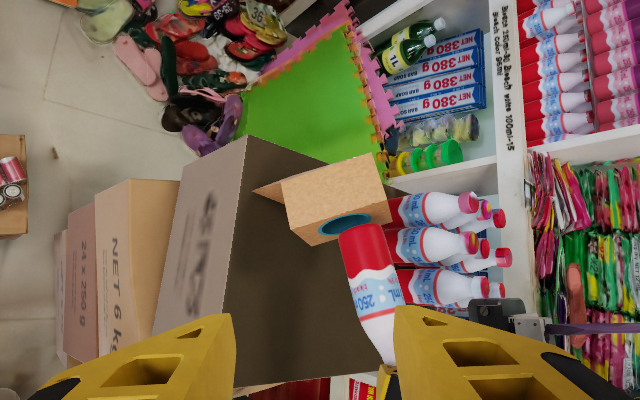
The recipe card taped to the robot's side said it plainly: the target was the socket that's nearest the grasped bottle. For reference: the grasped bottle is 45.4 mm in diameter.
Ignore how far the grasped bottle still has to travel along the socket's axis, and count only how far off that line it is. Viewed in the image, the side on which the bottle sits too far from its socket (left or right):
Right
